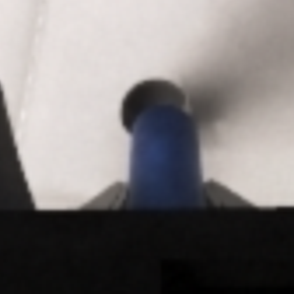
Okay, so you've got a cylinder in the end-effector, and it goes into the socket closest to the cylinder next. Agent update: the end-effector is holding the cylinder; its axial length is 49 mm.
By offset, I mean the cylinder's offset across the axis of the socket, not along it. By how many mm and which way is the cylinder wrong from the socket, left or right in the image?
2 mm right
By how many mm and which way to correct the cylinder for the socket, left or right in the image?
2 mm left
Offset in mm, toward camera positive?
-4 mm
